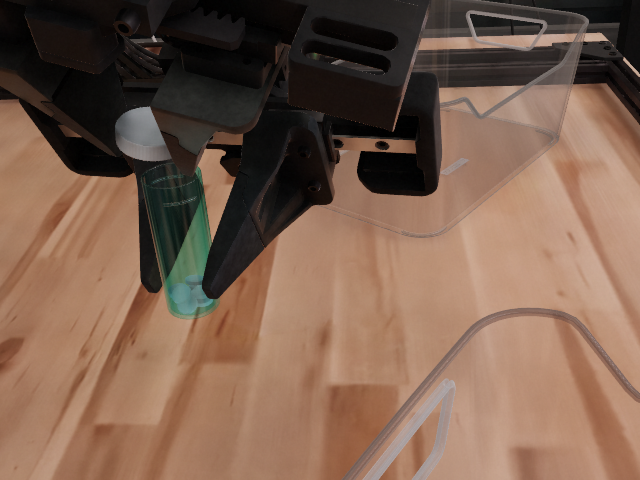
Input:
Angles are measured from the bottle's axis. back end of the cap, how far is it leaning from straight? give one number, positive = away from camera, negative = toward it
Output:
-12°
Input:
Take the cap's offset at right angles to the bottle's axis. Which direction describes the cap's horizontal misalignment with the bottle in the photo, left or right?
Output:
Left
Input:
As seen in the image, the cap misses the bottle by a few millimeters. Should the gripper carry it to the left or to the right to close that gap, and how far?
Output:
To the right, 4.4 mm
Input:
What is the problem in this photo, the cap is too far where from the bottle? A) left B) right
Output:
A
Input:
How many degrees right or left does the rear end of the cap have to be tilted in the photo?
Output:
7° left.
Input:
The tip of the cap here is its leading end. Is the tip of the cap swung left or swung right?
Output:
It's swung left.
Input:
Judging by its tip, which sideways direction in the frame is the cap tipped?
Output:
Left
